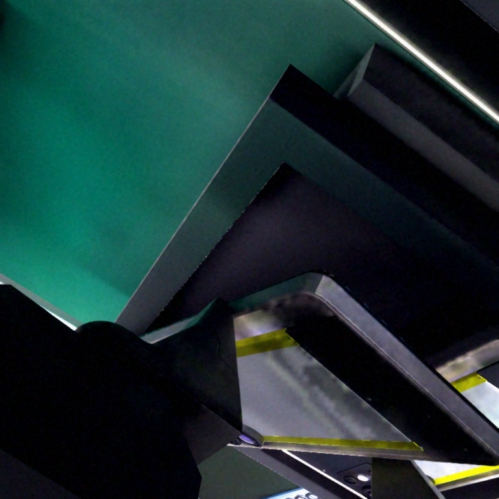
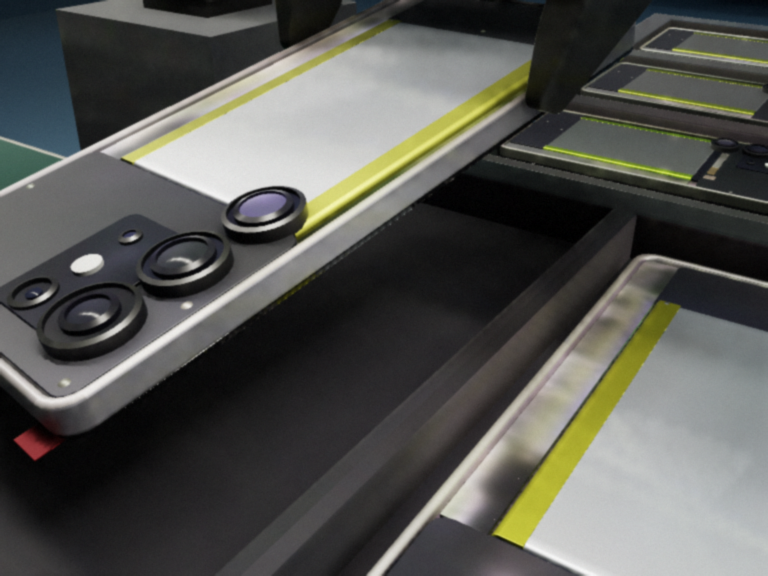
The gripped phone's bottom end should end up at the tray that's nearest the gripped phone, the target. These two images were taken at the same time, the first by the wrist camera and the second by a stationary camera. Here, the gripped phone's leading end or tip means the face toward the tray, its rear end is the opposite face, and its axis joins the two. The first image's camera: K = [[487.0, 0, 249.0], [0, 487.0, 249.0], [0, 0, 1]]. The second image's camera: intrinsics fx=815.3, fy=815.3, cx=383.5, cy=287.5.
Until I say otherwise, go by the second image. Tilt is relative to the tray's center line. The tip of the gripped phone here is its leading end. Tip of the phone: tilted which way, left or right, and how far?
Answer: 10° to the right
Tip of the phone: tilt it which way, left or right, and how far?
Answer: 10° to the left
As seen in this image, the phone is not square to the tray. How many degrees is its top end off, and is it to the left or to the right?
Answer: 10 degrees, to the left
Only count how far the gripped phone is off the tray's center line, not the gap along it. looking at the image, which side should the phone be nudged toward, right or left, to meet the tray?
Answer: left
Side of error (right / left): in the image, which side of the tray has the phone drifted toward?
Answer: Right
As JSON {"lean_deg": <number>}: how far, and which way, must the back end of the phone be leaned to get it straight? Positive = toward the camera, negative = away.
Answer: {"lean_deg": -7}
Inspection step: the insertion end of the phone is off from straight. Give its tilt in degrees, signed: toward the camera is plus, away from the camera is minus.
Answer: -7°
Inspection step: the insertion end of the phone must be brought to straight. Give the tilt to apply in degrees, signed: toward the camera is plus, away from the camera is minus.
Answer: 7°
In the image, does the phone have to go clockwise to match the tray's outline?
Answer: No.
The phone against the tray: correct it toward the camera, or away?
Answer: toward the camera
